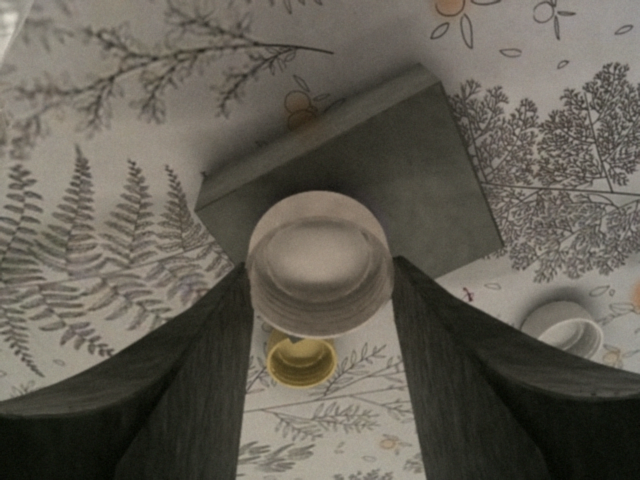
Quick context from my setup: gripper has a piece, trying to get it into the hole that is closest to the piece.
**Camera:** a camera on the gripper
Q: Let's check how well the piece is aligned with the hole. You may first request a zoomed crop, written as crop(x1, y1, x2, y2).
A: crop(130, 80, 440, 390)
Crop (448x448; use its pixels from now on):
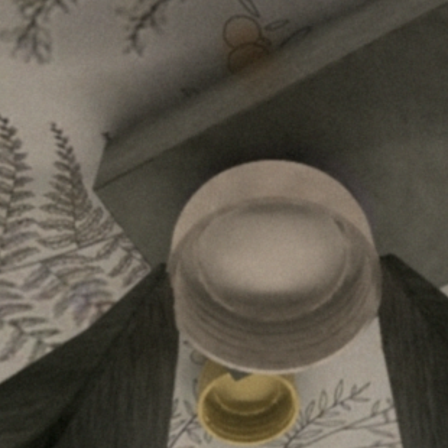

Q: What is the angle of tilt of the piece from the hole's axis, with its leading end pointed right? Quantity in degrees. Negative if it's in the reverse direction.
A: +3

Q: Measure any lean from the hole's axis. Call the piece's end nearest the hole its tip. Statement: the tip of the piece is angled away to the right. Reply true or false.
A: true

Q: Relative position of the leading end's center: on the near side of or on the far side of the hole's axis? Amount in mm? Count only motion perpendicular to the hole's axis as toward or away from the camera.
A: near side, 10.2 mm

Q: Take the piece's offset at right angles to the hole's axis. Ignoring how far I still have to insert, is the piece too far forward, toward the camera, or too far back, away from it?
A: It's too far forward.

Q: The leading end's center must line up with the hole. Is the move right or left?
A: right
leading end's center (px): (272, 245)
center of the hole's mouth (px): (276, 234)
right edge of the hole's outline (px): (362, 221)
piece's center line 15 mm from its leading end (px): (273, 287)
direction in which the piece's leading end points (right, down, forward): [-0.02, -0.52, 0.86]
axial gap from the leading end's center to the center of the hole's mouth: 21.0 mm
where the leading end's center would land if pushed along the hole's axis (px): (265, 197)
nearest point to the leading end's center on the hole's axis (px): (284, 285)
